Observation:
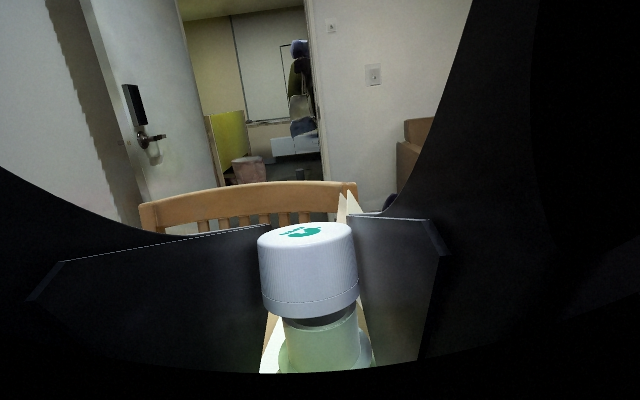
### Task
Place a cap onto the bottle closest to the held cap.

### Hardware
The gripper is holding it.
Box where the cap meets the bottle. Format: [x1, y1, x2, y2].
[220, 200, 420, 400]
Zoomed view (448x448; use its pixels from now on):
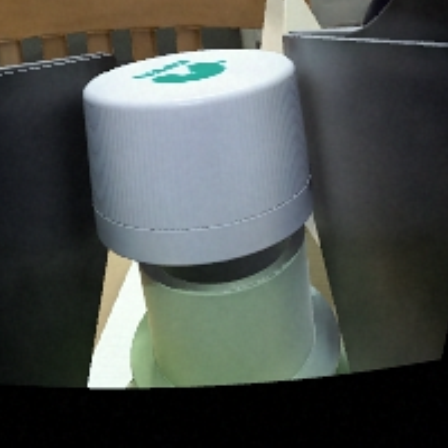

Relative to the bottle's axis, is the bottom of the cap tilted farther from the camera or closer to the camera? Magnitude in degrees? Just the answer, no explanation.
closer, 11 deg

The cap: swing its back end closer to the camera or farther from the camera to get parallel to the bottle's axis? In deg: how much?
closer, 11 deg

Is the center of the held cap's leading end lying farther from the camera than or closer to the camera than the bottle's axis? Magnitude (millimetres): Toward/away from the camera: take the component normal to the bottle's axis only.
closer, 2 mm

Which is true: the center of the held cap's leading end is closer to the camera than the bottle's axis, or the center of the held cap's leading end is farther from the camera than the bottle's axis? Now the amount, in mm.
closer, 2 mm

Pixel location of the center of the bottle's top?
(219, 231)

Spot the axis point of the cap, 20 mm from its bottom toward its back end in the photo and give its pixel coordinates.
(189, 74)

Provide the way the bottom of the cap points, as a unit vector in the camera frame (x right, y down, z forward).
[0.12, 0.99, 0.12]

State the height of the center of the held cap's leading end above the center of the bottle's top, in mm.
5 mm

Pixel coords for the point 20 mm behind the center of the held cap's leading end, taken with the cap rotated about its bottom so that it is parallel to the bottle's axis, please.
(187, 84)
